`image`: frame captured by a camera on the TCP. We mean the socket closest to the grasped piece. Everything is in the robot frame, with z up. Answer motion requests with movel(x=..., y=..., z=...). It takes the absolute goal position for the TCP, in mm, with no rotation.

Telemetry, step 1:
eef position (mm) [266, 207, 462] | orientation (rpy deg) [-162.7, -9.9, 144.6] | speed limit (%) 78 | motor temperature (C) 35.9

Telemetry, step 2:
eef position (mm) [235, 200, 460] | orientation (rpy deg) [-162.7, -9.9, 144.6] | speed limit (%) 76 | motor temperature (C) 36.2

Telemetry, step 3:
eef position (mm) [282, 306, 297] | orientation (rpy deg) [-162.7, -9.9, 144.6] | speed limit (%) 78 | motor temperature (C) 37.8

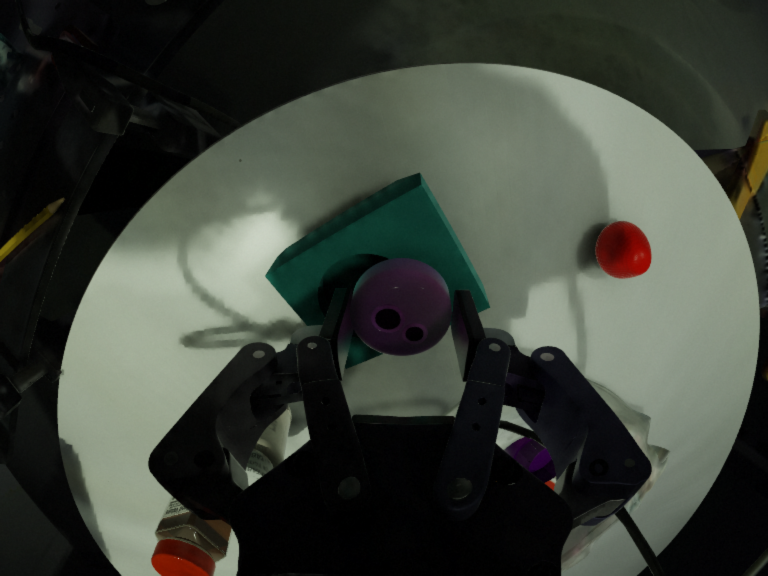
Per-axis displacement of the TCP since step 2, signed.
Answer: [47, 106, -163]
